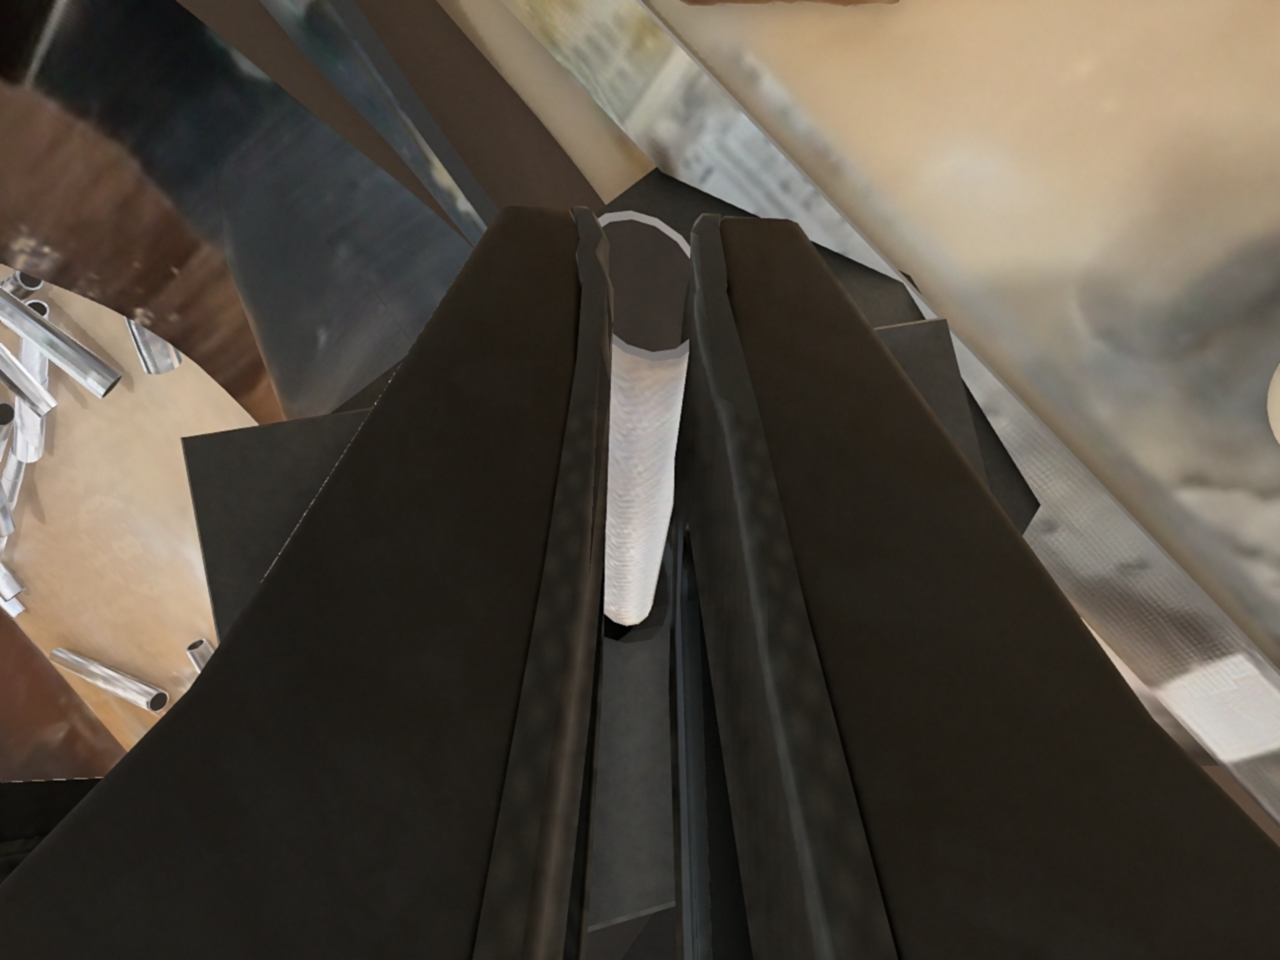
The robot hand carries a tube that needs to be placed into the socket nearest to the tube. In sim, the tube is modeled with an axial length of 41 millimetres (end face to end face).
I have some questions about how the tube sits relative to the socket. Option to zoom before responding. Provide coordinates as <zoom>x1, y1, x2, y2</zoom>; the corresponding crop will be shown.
<zoom>400, 340, 830, 770</zoom>
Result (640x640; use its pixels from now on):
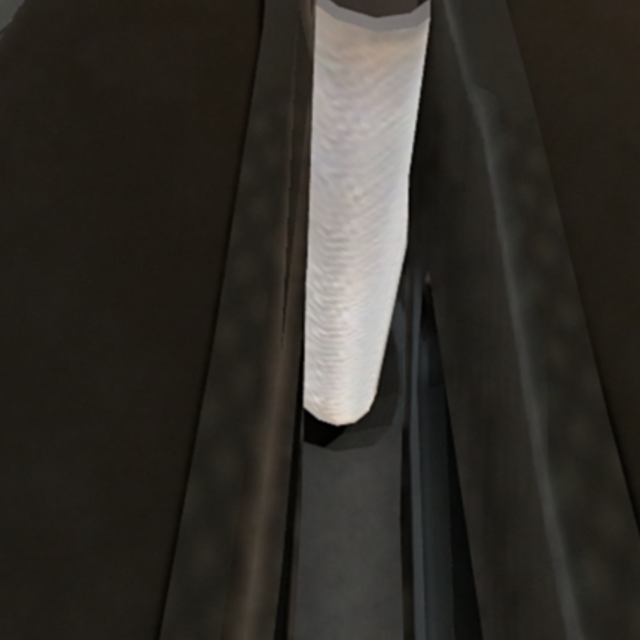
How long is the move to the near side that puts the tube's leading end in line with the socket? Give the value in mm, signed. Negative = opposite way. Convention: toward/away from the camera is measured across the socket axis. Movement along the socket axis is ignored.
-1.3
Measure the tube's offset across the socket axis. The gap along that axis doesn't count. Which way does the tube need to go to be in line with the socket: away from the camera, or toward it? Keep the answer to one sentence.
It needs to go away from the camera.
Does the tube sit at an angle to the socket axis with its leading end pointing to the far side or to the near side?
Far side
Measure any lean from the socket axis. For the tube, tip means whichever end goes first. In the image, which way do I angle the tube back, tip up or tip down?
Tip up
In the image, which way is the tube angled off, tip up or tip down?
Tip down
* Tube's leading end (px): (330, 368)
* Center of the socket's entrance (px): (330, 333)
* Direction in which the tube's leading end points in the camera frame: [-0.04, 0.42, 0.91]
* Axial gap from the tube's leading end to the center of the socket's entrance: 2.3 mm
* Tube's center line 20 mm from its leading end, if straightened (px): (454, 328)
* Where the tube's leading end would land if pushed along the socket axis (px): (318, 371)
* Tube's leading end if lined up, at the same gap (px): (341, 329)
